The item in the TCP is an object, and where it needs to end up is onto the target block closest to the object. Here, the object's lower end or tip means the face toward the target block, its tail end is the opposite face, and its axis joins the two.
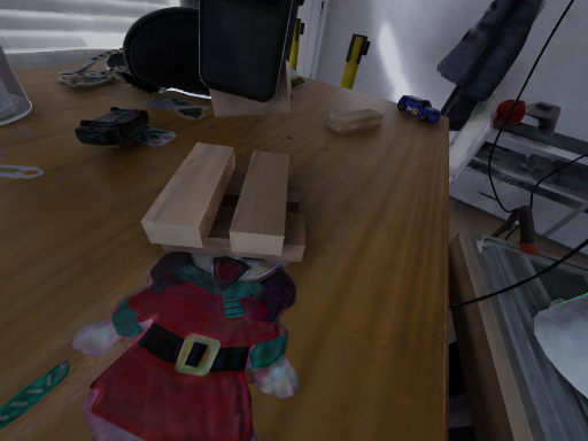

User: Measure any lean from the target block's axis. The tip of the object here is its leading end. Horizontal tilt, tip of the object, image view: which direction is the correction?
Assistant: Left

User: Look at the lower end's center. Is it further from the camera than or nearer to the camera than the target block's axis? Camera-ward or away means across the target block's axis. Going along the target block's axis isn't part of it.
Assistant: Further

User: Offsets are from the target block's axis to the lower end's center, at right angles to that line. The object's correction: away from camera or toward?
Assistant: Toward the camera.

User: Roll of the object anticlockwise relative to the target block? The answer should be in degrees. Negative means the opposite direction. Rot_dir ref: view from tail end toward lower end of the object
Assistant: 0

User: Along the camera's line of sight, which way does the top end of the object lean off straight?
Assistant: Away from the camera

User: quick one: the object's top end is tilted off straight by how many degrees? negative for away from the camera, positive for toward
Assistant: -11°

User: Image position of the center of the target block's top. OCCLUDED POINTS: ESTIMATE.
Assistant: (265,184)

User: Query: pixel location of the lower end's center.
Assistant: (264,101)

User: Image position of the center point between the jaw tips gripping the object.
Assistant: (253,105)

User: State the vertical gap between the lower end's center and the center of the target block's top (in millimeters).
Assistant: 40.1

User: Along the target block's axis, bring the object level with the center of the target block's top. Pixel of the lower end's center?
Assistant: (261,174)

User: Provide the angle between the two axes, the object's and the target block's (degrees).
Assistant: 15
